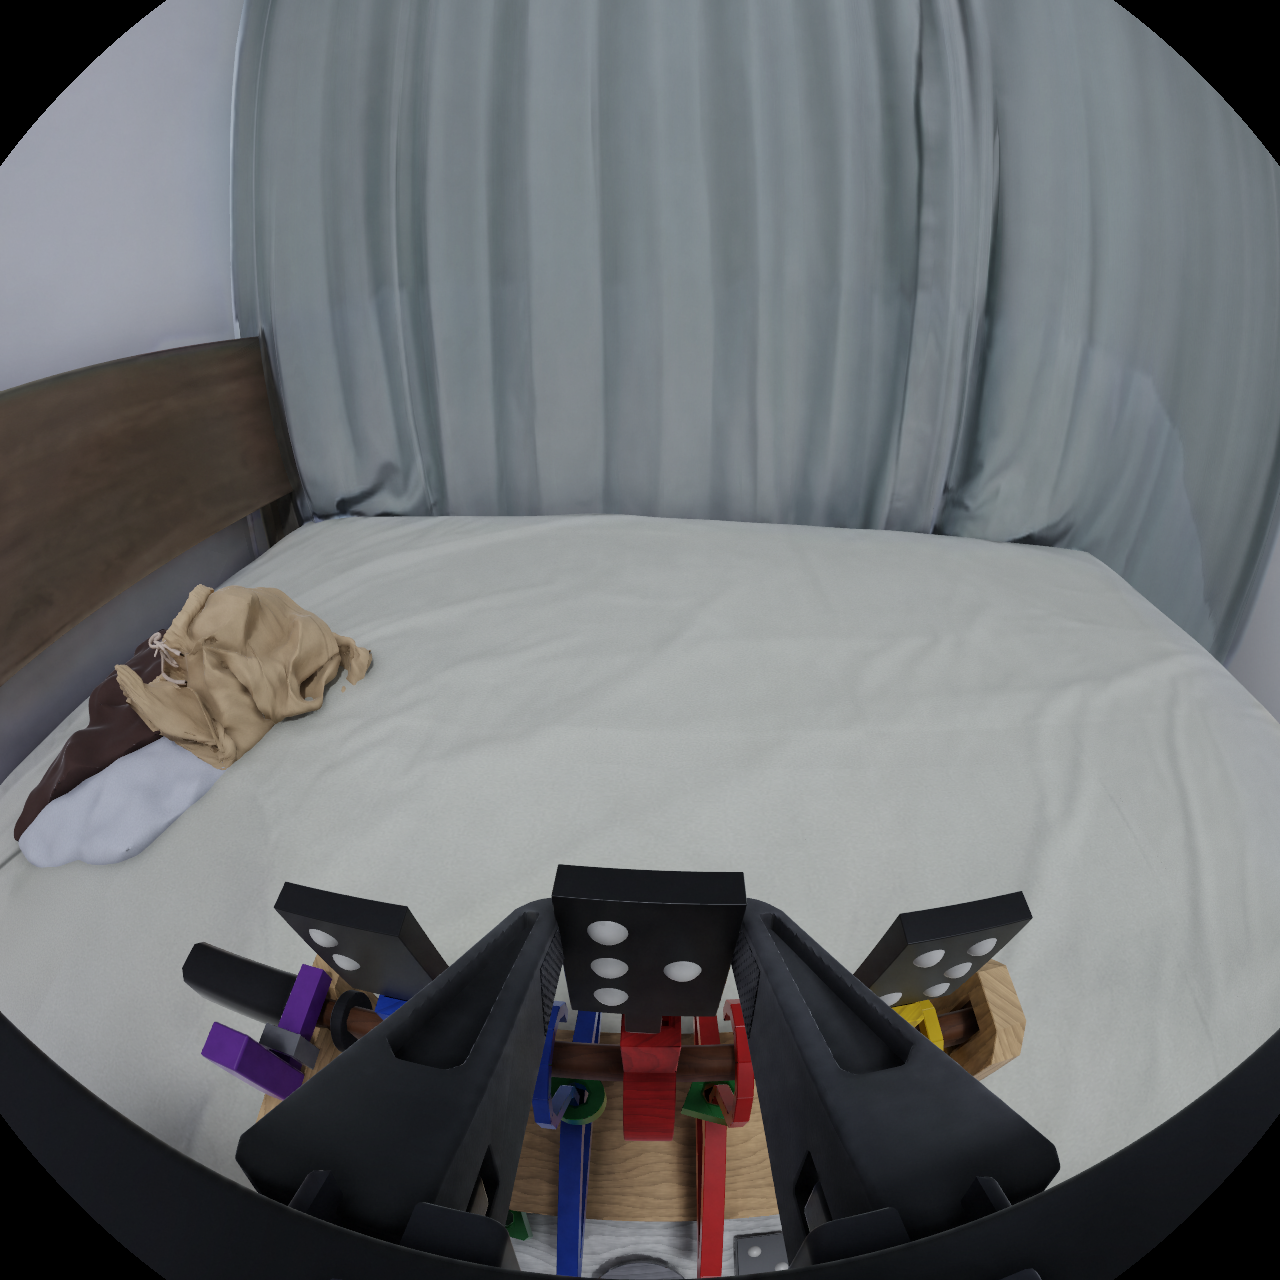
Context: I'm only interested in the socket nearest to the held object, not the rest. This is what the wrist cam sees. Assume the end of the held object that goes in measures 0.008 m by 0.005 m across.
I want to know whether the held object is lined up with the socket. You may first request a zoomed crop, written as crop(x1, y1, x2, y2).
crop(550, 960, 670, 1080)
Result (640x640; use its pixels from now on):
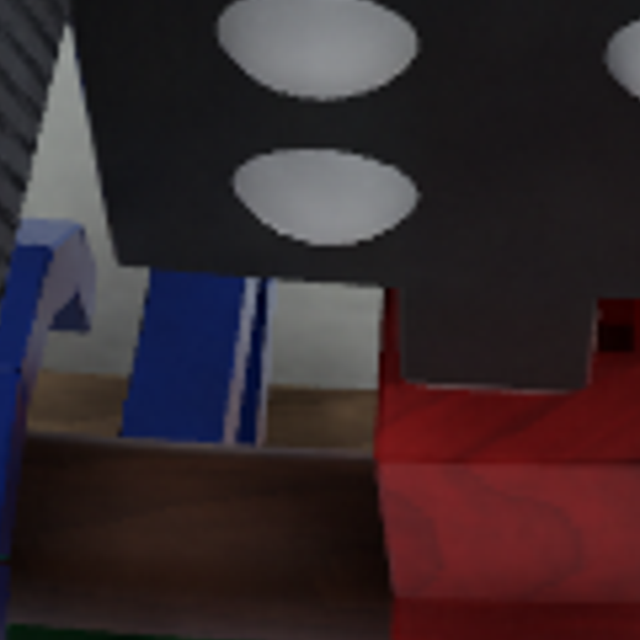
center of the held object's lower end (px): (496, 362)
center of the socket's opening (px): (540, 284)
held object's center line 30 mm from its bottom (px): (512, 47)
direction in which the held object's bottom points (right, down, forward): [-0.01, 0.90, 0.44]
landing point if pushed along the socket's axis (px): (496, 371)
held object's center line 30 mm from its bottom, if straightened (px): (492, 97)
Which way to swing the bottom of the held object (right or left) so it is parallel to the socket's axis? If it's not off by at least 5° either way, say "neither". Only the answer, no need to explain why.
neither
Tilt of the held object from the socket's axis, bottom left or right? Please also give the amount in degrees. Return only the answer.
left, 1°
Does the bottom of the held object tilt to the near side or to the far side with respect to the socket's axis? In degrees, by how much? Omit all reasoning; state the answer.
near side, 4°
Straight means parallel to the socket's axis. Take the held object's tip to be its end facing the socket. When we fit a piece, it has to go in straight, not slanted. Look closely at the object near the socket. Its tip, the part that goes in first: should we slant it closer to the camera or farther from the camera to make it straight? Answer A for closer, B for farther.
B
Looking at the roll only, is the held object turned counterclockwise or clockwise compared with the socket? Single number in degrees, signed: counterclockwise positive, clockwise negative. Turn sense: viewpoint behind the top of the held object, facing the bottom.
-1
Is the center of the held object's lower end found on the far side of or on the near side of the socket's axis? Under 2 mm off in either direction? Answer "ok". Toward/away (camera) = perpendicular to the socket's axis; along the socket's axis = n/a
near side
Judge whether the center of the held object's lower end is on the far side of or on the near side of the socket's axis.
near side
